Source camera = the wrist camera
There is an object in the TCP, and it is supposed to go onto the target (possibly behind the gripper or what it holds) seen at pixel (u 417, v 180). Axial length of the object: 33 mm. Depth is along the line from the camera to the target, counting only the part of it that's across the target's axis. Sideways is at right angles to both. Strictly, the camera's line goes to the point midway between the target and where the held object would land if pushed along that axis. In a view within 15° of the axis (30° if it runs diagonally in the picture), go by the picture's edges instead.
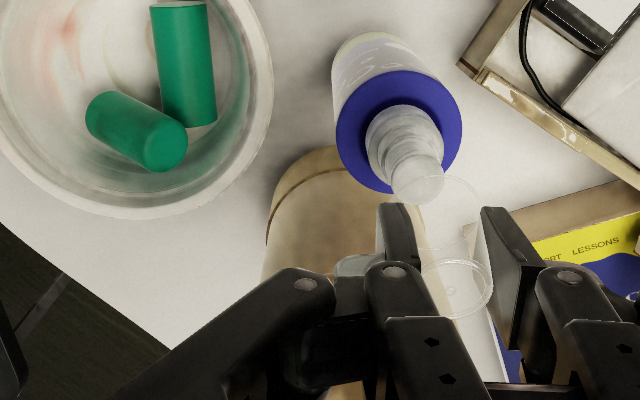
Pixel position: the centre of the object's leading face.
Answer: [433, 213]
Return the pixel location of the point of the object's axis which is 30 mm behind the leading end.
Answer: [448, 283]
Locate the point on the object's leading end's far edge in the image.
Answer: [448, 246]
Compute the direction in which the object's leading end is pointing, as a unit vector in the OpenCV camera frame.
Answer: [0.02, -0.57, 0.82]
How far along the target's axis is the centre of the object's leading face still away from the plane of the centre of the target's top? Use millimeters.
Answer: 20.5 mm
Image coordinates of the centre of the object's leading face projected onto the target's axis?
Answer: [427, 205]
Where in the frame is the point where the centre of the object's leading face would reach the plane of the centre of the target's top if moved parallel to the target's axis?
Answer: [423, 187]
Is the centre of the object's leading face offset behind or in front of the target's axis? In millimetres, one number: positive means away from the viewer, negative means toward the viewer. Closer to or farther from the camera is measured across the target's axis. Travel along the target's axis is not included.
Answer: 2.9
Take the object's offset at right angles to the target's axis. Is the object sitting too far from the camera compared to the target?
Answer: Yes
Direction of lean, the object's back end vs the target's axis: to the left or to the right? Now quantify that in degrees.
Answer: Left, 6°
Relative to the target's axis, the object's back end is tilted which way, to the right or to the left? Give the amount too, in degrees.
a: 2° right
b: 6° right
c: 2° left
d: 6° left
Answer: d
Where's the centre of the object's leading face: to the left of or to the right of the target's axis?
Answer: Right
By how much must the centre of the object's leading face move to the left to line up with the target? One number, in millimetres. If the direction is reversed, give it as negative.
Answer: 0.7
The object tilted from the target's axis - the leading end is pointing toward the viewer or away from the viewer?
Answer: Toward
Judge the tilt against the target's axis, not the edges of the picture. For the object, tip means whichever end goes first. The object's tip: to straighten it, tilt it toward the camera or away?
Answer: Away, by 11°.
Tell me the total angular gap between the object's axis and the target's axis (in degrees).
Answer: 13°
